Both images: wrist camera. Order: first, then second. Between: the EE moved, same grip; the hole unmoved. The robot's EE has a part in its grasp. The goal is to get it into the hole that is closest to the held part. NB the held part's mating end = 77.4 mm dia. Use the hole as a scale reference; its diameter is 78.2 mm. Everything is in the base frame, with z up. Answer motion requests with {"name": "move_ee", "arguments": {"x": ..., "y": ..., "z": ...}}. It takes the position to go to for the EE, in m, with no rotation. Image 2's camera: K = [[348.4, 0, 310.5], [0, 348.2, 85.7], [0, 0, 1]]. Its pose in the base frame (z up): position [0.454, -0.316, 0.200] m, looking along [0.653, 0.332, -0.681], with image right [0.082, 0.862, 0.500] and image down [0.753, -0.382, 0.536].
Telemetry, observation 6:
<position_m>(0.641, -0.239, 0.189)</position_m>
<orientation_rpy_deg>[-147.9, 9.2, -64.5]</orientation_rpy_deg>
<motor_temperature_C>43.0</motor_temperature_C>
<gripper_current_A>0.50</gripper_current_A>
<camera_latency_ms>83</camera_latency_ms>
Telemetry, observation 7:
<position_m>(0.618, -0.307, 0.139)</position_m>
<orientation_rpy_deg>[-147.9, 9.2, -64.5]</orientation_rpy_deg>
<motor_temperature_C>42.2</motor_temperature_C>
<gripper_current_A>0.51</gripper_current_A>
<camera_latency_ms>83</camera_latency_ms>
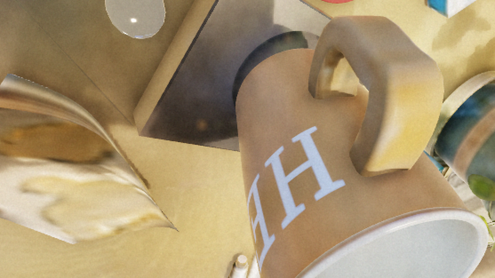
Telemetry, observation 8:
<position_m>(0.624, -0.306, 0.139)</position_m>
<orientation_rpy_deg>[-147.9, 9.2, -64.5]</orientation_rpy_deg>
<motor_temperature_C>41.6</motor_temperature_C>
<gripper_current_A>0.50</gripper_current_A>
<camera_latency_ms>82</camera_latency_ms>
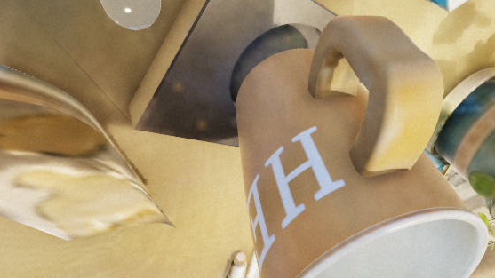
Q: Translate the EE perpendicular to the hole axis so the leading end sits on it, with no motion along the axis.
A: {"name": "move_ee", "arguments": {"x": 0.619, "y": -0.302, "z": 0.139}}
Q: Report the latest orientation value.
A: [-147.9, 9.2, -64.5]
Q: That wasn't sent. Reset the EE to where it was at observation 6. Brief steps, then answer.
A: Now at (0.624, -0.306, 0.139)
Move by (0.017, 0.067, 0.050)
x: 0.624 + 0.017 = 0.641
y: -0.306 + 0.067 = -0.239
z: 0.139 + 0.050 = 0.189
Answer: {"name": "move_ee", "arguments": {"x": 0.641, "y": -0.239, "z": 0.189}}
